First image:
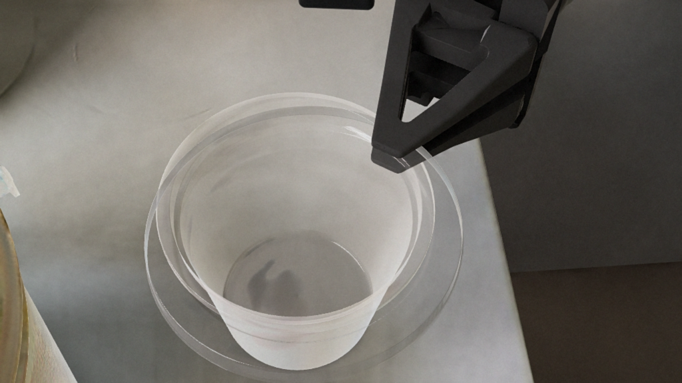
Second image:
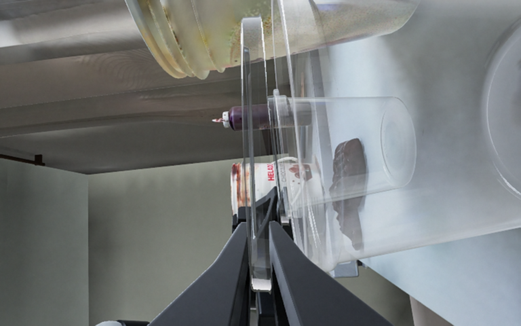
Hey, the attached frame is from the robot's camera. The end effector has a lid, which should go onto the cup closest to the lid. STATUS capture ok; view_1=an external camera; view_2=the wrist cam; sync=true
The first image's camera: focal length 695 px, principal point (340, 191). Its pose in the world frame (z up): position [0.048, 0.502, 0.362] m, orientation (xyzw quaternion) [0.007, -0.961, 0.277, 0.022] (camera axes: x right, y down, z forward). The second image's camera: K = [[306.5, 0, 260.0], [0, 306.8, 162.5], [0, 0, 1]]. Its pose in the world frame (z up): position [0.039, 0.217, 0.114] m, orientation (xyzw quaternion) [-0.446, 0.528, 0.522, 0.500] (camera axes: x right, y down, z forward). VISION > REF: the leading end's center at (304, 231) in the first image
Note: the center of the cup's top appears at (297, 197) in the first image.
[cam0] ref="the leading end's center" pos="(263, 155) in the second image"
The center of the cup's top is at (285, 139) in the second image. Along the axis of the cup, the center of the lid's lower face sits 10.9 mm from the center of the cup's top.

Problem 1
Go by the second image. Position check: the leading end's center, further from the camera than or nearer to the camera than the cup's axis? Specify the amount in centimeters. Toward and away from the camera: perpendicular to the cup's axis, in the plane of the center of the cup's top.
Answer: 2.17 cm further
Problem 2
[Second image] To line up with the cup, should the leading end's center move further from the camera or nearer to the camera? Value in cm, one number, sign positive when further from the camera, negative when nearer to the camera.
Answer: -2.17
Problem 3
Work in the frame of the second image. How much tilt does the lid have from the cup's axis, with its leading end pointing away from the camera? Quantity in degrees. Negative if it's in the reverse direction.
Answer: +3
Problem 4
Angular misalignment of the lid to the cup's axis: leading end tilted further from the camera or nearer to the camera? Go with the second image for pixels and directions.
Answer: further
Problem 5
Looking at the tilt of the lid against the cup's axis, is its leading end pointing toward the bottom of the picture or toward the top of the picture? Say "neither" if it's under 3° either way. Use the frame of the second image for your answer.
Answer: down
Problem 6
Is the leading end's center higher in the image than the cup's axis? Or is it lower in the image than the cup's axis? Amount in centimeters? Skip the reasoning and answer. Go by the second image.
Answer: 0.62 cm lower
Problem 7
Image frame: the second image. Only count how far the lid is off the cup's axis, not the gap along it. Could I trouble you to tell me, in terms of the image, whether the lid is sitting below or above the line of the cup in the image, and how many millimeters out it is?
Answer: Below, 6.2 mm
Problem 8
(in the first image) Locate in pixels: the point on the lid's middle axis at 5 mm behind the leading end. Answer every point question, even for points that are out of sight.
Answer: (303, 224)
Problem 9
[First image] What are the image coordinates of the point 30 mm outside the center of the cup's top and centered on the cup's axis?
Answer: (296, 157)
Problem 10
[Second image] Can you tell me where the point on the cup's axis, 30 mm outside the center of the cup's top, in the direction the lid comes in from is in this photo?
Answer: (215, 146)
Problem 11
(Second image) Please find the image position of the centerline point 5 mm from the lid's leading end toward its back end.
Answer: (253, 155)
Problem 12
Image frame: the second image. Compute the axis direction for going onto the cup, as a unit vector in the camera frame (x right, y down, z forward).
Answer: [0.99, -0.11, -0.04]
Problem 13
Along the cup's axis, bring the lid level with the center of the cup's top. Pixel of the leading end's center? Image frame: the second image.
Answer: (285, 153)
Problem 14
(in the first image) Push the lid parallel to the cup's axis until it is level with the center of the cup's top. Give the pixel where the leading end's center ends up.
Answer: (304, 243)
